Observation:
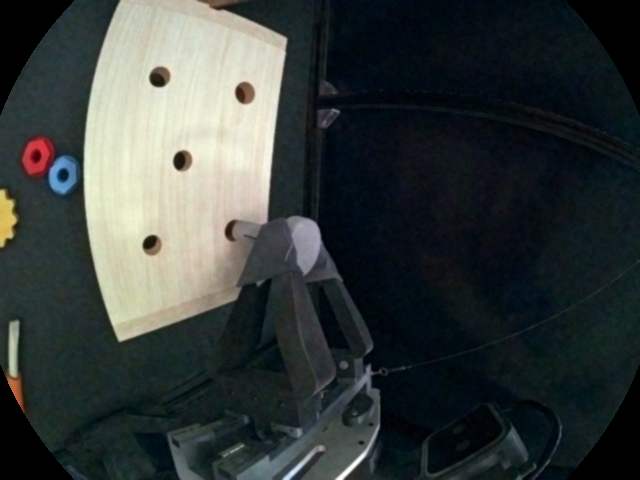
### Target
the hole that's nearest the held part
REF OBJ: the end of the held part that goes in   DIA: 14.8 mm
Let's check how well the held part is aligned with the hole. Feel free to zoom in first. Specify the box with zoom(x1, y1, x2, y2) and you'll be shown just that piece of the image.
zoom(190, 200, 290, 300)
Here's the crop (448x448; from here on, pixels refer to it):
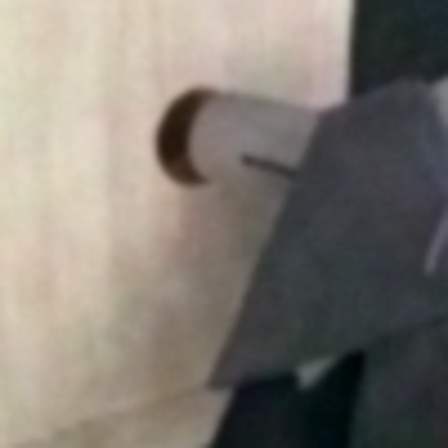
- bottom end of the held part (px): (224, 136)
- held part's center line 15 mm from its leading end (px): (290, 156)
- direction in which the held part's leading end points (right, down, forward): [-0.85, -0.21, 0.48]
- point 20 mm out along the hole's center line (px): (273, 170)
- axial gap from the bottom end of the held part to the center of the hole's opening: 4.0 mm
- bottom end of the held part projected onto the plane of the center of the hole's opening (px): (210, 130)

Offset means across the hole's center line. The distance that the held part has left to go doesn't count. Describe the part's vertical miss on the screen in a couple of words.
Too far up

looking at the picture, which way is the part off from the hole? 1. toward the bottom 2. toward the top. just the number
2

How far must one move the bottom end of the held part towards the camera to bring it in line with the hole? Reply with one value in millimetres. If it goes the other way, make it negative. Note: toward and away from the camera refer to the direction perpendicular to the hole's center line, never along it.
+1.6

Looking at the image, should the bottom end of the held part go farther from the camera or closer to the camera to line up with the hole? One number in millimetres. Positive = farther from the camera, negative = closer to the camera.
-1.6
